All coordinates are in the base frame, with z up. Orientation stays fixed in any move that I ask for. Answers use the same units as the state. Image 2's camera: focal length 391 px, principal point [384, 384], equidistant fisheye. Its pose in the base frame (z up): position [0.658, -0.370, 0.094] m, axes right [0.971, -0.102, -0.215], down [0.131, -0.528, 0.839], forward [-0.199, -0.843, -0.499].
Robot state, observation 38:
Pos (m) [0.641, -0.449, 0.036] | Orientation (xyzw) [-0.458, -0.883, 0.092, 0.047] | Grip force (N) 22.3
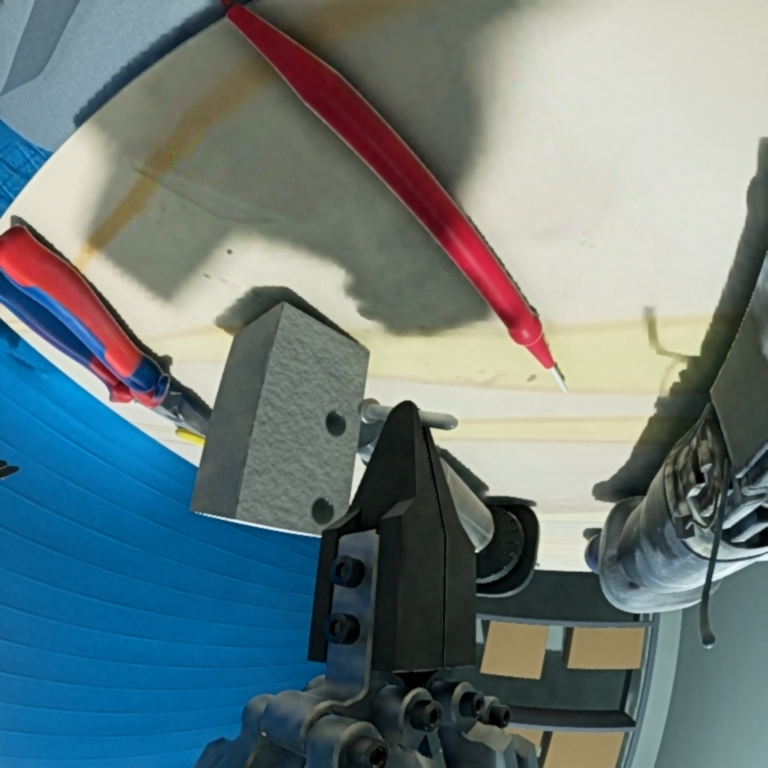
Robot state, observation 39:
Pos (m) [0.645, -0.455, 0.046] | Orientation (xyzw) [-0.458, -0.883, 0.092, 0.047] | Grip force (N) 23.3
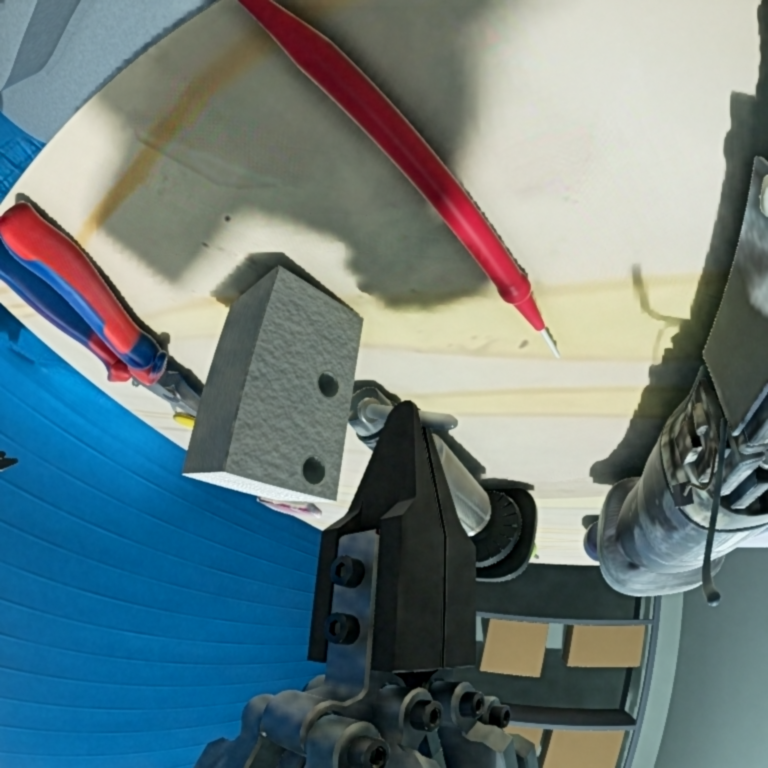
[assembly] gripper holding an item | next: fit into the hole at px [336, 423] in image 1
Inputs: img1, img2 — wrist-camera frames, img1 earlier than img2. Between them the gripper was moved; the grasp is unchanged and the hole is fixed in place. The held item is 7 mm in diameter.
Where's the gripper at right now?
[0.645, -0.455, 0.046]
